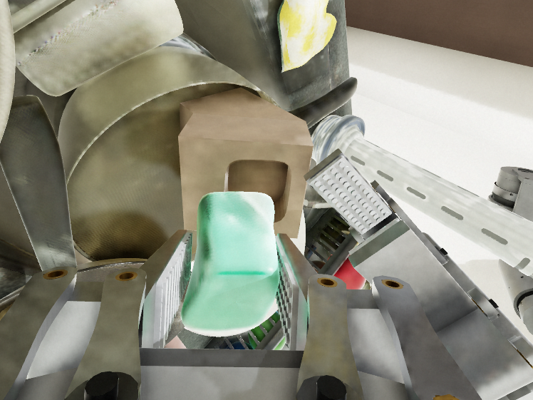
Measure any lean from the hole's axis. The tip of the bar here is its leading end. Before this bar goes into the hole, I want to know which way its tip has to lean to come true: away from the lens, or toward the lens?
Away from the lens

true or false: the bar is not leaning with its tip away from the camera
true

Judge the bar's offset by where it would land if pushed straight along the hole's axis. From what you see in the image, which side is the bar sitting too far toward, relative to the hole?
The left

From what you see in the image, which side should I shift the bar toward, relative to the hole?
The right

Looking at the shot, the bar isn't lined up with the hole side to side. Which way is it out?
Left

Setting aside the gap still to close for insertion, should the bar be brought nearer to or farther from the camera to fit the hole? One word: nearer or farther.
nearer

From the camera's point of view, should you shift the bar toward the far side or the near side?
The near side

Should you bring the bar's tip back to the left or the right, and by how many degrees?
The right, 3°

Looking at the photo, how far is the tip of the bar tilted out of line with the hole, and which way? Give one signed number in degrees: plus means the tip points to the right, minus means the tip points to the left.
-3°

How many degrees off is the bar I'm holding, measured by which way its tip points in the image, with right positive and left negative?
-3°
